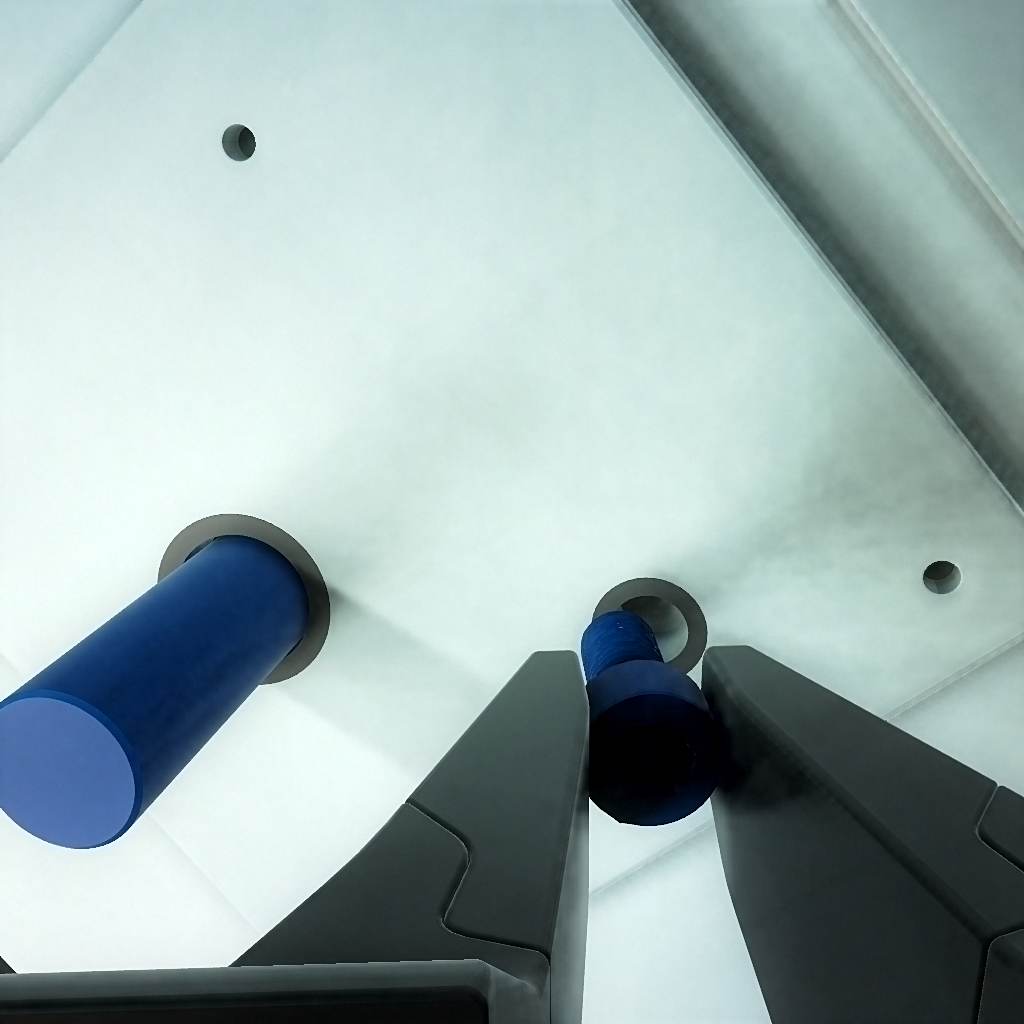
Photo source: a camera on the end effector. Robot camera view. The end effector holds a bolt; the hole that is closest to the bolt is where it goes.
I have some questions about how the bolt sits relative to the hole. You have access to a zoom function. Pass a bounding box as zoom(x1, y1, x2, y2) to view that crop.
zoom(460, 510, 770, 820)
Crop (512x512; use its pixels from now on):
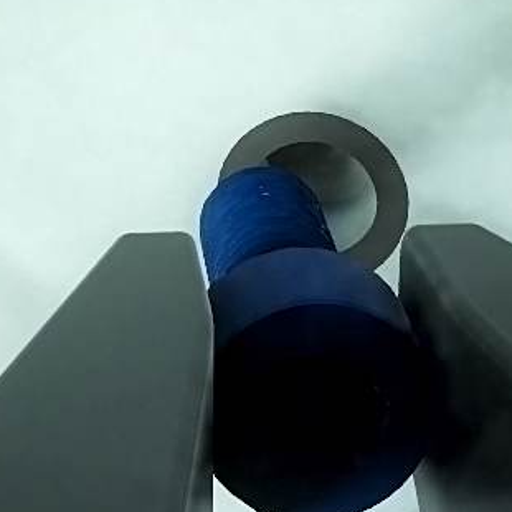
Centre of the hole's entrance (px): [311, 201]
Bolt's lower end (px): [259, 221]
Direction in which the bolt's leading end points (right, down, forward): [-0.02, -0.25, 0.97]
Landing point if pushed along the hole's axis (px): [269, 187]

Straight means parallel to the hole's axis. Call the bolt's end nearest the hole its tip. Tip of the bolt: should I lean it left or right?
Right.

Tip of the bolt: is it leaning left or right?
Left.

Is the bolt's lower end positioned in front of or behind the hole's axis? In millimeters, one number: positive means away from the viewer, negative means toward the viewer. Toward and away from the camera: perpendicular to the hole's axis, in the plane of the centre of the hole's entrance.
-0.2

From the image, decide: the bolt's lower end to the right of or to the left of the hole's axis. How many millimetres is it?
3.0 mm left

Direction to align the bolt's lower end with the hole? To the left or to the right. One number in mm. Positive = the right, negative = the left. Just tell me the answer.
3.0

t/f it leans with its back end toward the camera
true

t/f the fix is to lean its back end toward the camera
false
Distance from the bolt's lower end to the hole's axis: 3.1 mm
